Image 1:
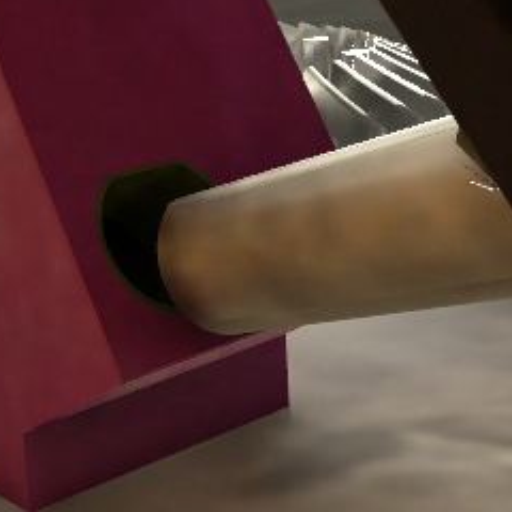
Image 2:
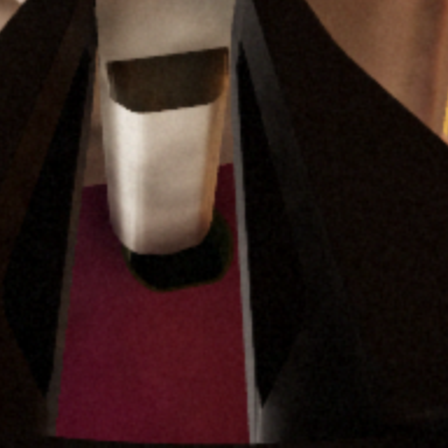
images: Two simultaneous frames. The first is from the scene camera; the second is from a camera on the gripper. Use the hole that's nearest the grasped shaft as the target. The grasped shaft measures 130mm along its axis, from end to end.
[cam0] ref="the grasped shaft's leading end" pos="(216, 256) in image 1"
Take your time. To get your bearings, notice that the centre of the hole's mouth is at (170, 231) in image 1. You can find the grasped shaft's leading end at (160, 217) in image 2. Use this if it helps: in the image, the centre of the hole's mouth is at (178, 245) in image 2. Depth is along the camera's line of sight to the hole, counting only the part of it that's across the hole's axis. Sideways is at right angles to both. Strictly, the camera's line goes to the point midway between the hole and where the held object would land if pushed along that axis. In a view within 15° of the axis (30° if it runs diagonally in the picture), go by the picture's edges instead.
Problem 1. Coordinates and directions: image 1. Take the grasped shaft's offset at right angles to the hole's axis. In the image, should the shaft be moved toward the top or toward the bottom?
Top
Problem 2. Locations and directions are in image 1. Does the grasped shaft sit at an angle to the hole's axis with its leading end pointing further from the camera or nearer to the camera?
further
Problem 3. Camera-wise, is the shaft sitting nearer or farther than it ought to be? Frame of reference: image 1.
farther
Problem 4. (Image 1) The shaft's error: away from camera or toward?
Away from the camera.
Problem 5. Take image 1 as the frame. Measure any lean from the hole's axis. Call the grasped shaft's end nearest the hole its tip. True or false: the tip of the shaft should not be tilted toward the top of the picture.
True
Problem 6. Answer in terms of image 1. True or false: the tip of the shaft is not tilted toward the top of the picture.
False
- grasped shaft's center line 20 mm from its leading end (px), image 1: (318, 233)
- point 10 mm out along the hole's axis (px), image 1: (212, 203)
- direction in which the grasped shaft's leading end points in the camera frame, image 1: [-0.51, 0.22, 0.83]
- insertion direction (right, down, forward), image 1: [-0.48, 0.41, 0.78]
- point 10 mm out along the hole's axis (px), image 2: (179, 232)
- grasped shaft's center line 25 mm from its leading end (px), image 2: (161, 152)
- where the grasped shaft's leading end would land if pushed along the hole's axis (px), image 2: (160, 222)
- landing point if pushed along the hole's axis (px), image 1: (201, 265)
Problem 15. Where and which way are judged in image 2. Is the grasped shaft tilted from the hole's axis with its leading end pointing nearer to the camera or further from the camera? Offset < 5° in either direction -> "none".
nearer
